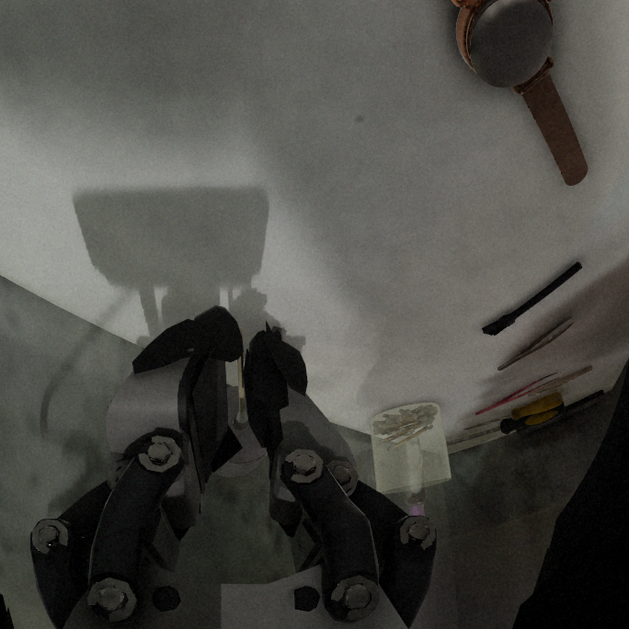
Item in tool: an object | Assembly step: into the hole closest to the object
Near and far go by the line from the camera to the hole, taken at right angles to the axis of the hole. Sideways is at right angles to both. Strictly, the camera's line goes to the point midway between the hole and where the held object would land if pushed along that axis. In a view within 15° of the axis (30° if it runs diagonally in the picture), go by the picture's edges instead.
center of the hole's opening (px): x=239, y=423
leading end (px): x=242, y=423
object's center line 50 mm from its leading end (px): x=240, y=362
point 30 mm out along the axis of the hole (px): x=246, y=405
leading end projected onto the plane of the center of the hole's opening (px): x=238, y=433
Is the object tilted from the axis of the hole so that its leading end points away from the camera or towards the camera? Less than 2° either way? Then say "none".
towards
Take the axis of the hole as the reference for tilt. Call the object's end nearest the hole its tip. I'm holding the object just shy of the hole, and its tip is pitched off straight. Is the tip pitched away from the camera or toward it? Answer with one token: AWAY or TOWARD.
TOWARD
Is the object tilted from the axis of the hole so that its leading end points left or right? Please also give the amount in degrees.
right, 9°
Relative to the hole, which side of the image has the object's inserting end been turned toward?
Right
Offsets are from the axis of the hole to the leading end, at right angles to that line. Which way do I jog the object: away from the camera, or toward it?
away
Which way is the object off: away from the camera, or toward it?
toward
